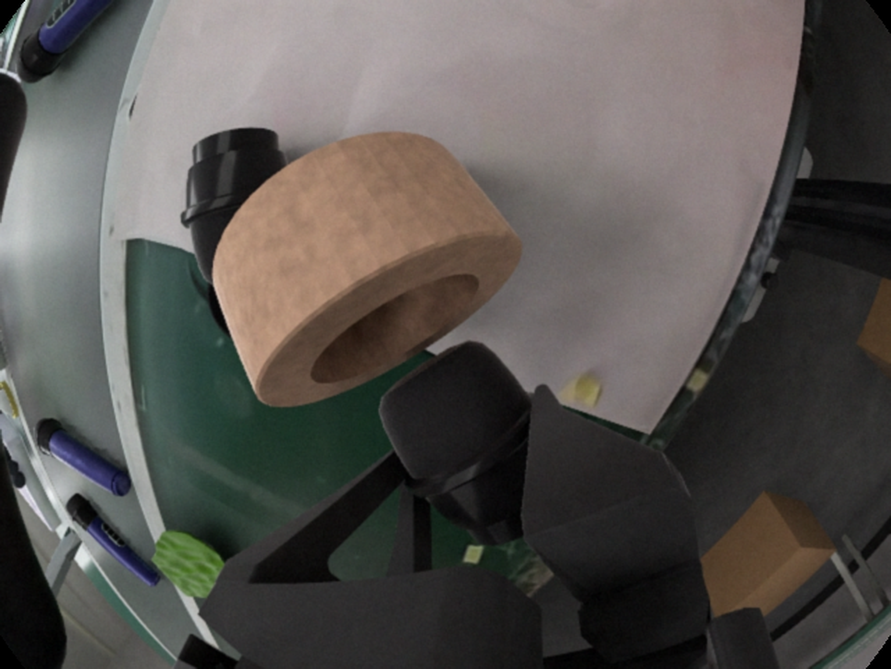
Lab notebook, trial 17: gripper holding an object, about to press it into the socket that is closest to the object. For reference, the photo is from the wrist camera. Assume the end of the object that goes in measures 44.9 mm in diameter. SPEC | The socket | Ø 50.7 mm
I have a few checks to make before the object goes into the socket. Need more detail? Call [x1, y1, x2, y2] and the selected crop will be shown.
[230, 150, 650, 570]
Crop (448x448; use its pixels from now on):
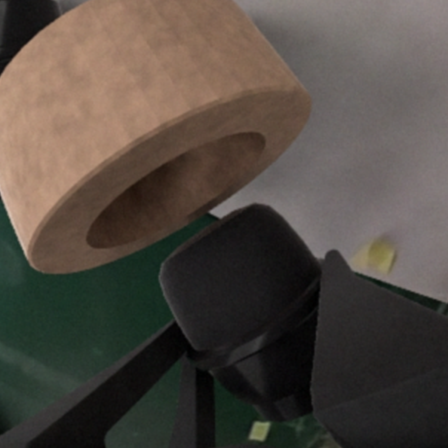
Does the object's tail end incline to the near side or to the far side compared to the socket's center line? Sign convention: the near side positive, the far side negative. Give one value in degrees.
-9
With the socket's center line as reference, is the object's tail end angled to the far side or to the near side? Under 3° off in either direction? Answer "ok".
Far side
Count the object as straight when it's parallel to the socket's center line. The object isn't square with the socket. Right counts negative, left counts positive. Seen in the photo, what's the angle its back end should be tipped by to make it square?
2°
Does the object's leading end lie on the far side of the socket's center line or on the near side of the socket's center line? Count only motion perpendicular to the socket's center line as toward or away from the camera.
Far side
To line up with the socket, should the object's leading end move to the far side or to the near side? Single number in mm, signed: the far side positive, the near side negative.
-21.3
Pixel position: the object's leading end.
(204, 227)
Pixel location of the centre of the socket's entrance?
(179, 195)
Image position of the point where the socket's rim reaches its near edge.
(160, 165)
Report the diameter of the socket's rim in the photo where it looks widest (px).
207
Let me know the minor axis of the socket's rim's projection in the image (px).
56
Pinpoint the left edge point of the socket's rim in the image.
(93, 248)
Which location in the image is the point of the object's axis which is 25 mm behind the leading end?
(250, 297)
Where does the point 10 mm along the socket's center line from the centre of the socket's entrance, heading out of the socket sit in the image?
(199, 230)
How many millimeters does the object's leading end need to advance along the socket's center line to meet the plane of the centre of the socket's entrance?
6.7 mm
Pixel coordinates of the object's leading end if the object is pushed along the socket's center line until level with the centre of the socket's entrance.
(193, 208)
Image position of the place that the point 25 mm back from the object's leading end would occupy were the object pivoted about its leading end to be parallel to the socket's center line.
(249, 300)
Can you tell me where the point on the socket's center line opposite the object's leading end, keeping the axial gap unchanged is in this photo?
(192, 218)
